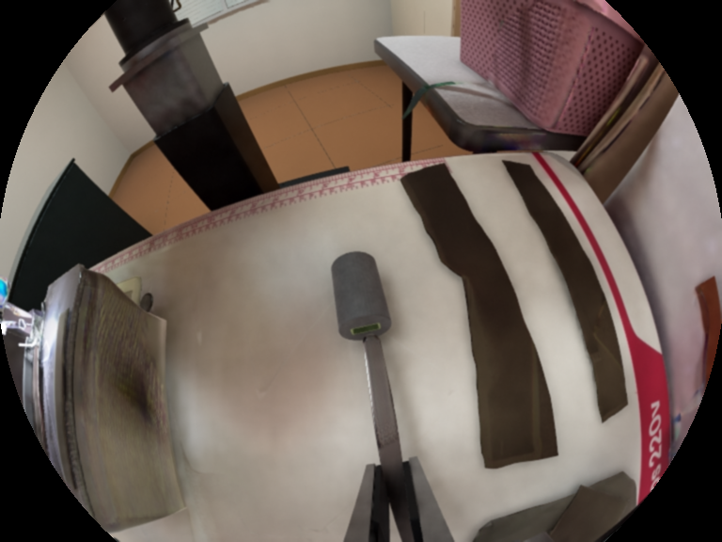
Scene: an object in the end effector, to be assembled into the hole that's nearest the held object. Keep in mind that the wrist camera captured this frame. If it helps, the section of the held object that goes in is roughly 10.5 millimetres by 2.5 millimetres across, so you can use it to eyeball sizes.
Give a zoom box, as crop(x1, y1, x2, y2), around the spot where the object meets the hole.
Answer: crop(320, 300, 420, 400)
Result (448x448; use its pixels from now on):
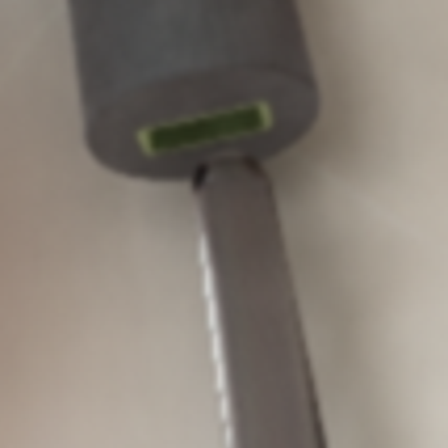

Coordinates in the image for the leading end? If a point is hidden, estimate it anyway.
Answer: (224, 151)

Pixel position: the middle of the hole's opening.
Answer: (205, 129)

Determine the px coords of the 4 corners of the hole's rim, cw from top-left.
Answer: (143, 130), (260, 104), (265, 127), (152, 152)

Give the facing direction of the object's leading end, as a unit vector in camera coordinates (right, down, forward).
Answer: [-0.14, -0.76, 0.64]

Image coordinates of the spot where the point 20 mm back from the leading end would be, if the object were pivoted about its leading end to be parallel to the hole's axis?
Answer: (255, 300)

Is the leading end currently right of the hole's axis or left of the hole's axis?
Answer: Right

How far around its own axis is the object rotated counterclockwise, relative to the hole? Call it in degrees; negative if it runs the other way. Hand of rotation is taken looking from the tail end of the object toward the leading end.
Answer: -8

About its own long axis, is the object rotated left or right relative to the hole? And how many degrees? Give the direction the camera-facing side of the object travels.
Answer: 8° right

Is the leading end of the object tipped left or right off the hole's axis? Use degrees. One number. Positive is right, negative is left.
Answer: 1
